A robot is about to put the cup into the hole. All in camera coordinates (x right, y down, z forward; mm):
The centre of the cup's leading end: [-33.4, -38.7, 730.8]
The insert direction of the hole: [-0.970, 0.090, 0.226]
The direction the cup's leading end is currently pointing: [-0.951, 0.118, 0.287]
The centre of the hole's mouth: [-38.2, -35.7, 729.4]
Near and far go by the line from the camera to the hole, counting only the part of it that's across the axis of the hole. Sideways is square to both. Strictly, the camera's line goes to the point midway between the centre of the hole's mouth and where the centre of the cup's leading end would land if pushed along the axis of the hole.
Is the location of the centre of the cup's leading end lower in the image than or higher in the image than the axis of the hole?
Higher
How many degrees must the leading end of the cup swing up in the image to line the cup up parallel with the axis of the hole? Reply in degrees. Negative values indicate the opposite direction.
+2
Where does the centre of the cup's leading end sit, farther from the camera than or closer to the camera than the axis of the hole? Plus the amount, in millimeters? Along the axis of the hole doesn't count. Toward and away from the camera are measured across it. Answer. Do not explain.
2.6 mm farther
